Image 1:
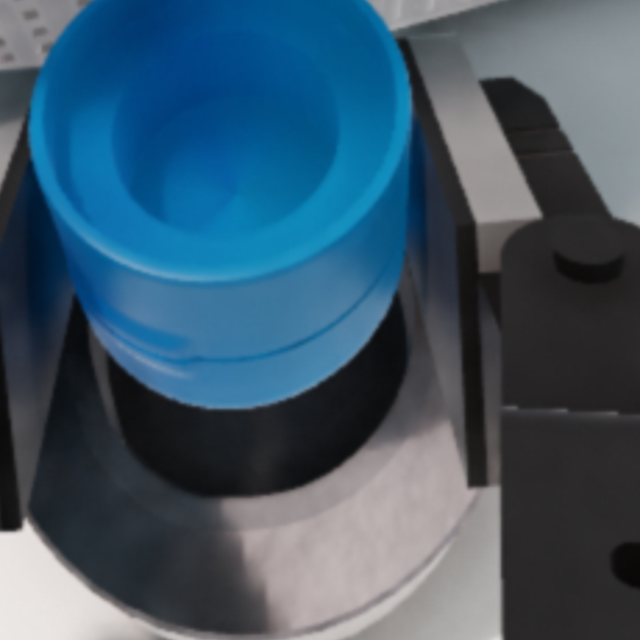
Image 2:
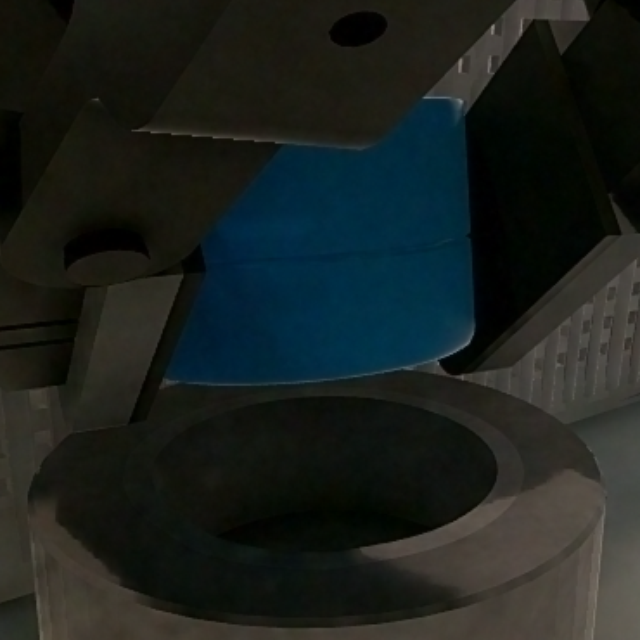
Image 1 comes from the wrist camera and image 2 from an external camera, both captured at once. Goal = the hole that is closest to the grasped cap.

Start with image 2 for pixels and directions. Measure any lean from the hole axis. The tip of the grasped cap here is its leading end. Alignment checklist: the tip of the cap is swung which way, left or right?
right

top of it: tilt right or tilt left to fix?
right

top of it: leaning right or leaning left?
left

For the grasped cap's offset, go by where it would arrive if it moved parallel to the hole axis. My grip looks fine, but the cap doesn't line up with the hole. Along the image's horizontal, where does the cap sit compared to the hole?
To the left of it.

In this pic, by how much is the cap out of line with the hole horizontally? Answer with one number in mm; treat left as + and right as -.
+1.3 mm

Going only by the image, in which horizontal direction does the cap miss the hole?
Leftward

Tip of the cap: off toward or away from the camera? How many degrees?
Toward, 11°

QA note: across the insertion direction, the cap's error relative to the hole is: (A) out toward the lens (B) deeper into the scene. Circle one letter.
B
